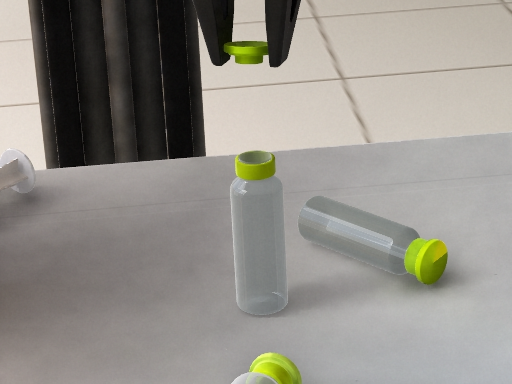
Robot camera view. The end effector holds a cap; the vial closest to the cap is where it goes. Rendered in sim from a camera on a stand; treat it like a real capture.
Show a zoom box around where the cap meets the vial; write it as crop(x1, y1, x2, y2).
crop(140, 0, 360, 220)
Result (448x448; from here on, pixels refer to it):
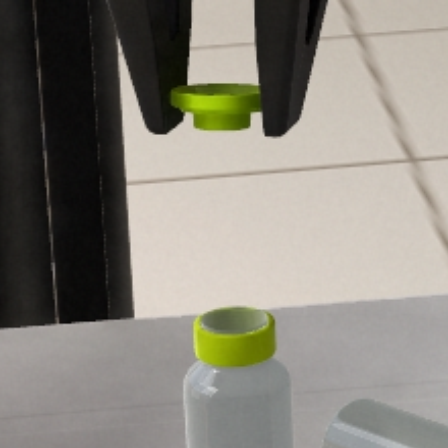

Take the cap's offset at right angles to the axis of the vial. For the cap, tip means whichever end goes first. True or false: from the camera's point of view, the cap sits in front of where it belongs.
True

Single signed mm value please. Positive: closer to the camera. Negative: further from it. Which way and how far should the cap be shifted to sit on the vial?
-3

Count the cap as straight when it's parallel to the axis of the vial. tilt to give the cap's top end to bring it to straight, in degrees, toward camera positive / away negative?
+11°

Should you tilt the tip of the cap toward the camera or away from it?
away

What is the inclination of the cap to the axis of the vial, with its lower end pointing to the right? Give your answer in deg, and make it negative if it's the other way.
-2

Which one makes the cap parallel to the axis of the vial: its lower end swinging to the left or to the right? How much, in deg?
2 degrees right

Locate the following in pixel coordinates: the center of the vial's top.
[234, 320]

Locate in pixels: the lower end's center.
[222, 127]

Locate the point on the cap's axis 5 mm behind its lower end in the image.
[221, 97]

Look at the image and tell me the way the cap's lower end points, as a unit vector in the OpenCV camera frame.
[0.00, 0.98, 0.21]

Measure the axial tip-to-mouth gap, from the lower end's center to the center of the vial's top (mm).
36
